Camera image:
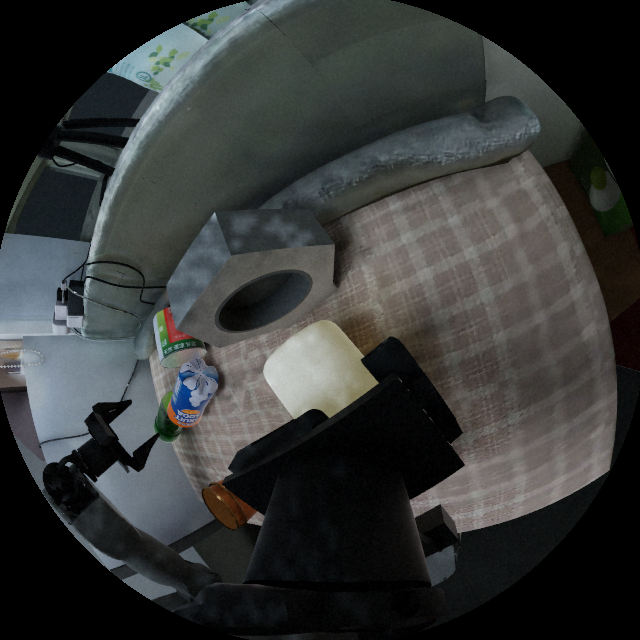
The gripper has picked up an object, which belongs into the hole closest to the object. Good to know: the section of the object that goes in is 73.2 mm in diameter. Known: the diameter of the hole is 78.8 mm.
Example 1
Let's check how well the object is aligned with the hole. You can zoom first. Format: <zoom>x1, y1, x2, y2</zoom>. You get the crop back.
<zoom>170, 230, 380, 440</zoom>
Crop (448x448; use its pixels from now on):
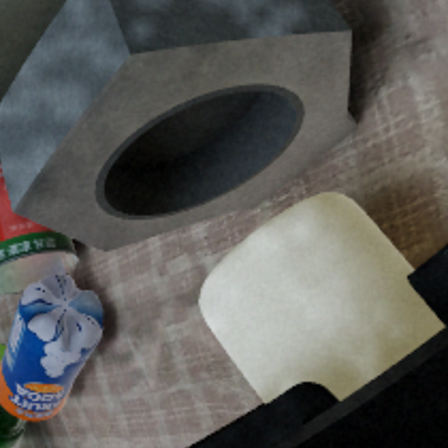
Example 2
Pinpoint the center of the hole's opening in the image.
(203, 160)
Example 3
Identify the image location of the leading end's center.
(268, 246)
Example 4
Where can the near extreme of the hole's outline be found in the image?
(177, 111)
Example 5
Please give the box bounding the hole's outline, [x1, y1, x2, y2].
[103, 91, 296, 215]
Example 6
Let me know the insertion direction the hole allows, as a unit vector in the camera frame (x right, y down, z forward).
[-0.48, -0.84, 0.27]
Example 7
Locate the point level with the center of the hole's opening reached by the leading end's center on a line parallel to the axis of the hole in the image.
(228, 167)
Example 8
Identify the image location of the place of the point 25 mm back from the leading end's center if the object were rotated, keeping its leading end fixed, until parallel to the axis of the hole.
(299, 303)
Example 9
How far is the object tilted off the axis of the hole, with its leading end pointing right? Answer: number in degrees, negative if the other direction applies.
-10
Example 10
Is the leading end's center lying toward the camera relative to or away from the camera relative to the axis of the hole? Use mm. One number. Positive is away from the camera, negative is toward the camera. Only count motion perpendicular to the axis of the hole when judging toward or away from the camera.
16
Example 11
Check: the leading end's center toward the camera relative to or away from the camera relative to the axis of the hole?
away
